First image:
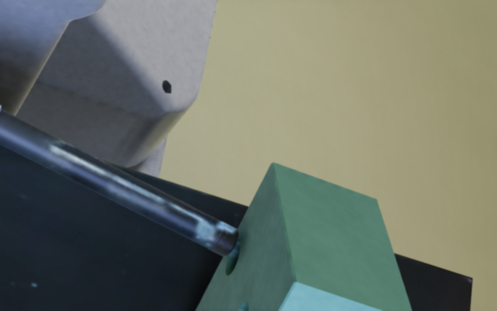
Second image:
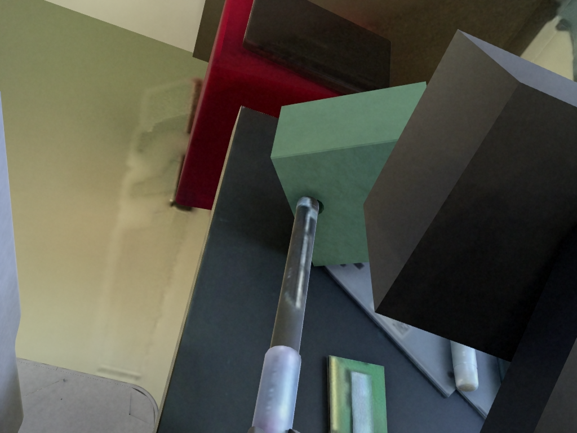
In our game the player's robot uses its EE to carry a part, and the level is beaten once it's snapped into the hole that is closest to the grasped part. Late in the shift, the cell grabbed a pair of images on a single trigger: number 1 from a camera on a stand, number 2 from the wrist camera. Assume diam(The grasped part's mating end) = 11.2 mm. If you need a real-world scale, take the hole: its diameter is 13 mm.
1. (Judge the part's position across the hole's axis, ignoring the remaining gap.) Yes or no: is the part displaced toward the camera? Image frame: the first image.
Yes

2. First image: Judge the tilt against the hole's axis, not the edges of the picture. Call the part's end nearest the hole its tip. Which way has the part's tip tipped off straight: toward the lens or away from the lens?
Away from the lens, by 7°.

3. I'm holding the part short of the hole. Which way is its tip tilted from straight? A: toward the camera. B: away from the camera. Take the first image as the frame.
B

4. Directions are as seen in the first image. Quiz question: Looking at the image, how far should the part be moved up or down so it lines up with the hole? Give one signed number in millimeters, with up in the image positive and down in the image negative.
-5 mm

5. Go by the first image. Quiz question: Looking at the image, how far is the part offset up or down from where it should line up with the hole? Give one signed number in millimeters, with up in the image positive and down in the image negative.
+5 mm

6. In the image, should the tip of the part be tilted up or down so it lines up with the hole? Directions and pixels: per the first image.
up
